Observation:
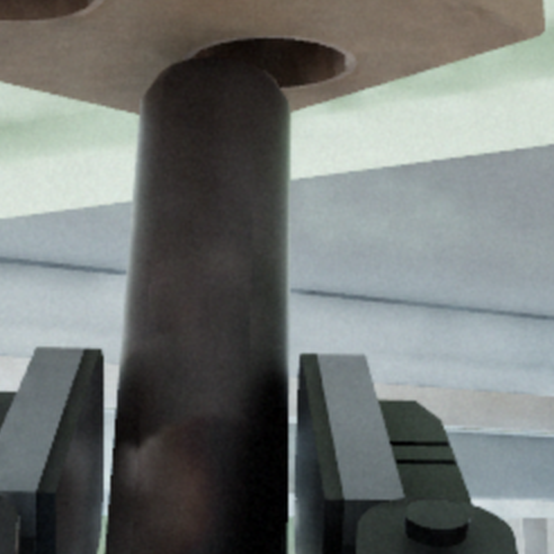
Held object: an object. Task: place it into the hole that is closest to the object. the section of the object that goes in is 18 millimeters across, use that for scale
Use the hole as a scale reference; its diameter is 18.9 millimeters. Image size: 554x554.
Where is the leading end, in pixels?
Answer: (216,89)
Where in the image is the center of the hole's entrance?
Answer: (269,64)
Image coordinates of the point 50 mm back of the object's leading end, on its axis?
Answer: (197,509)
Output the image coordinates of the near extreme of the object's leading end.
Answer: (215,53)
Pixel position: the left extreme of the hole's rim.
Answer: (189,63)
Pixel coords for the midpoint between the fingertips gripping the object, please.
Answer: (199,463)
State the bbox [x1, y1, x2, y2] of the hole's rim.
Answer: [190, 38, 348, 87]
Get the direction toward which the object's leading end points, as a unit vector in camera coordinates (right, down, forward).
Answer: [0.03, -0.88, 0.47]
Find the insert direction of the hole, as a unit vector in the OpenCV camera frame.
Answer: [0.01, -0.97, 0.26]
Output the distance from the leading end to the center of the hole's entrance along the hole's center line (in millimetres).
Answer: 3.4 mm
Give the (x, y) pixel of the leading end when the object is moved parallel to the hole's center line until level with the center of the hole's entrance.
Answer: (216,62)
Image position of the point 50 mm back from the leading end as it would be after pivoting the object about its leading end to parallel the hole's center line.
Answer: (211,524)
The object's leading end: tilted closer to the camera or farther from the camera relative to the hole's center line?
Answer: Farther
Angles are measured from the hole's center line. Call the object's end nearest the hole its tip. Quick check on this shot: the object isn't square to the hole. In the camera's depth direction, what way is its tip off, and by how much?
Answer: Away from the camera, 13°
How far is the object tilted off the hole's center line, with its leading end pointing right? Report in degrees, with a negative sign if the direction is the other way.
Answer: 1
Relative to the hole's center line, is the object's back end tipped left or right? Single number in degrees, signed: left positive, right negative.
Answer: 1
